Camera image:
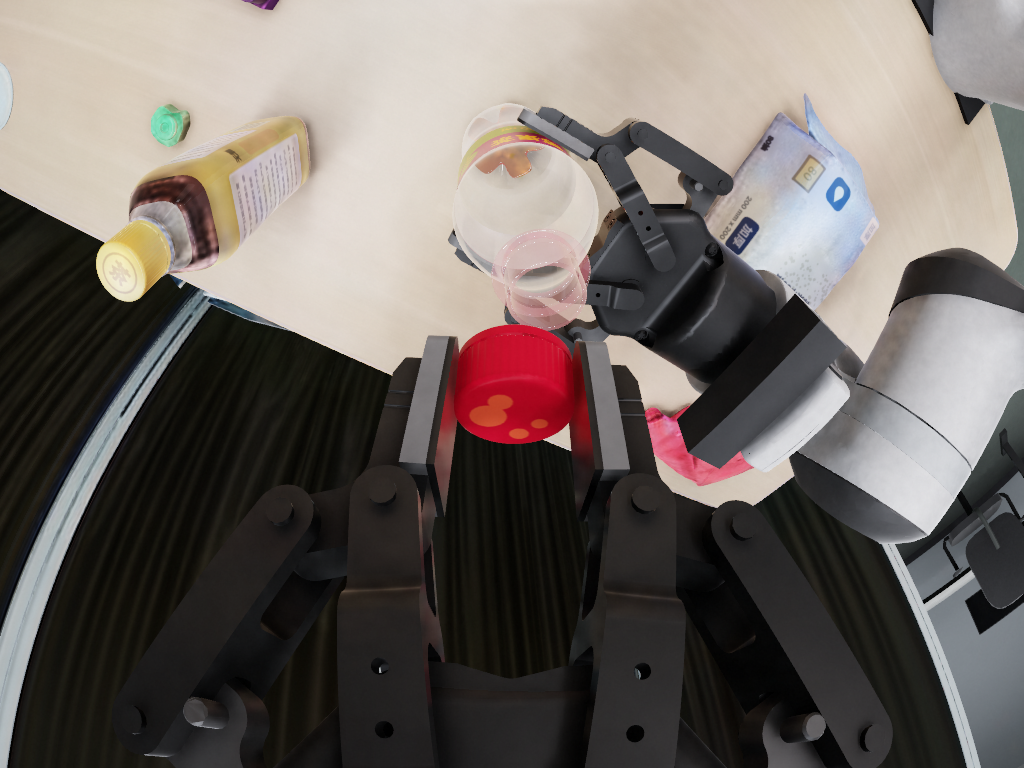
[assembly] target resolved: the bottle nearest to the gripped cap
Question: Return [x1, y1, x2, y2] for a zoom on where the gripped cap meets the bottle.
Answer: [360, 150, 640, 430]
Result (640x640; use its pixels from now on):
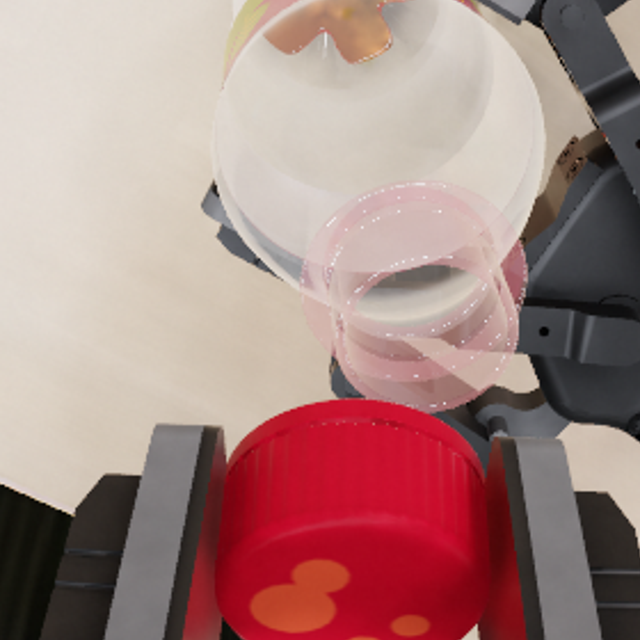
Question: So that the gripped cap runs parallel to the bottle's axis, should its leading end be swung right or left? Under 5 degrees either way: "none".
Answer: left
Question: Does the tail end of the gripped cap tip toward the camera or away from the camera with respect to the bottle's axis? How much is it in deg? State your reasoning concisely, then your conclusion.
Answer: Leading end at [353, 490]
10 mm back along its center line: [353, 562]
If it were straight, that would be at [362, 550]
The difference has a component of 11.3 px away from the camera
At about 6.97 px/mm, that's 11.3 / 6.97 = 1.6 mm
Its tail end leans asin(1.6 / 10) = 9° that way, so its leading end points toward the camera
So: 9 degrees away
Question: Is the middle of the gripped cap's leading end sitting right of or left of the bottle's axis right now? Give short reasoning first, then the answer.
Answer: Leading end at [353, 490], bottle at [428, 338]
Gap along the axis ≈ 27.6 mm
Pushed straight on, it lands at [335, 360]
Its miss has a component of 94.8 px left
Scale that way ≈ 7.54 px/mm
Offset = 94.8 / 7.54 = 12.6 mm
So: left
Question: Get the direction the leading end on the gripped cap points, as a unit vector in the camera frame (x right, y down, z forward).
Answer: [0.01, -0.79, 0.62]
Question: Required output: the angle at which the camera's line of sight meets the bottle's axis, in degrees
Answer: 32
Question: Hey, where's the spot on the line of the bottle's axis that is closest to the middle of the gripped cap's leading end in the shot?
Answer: [463, 465]
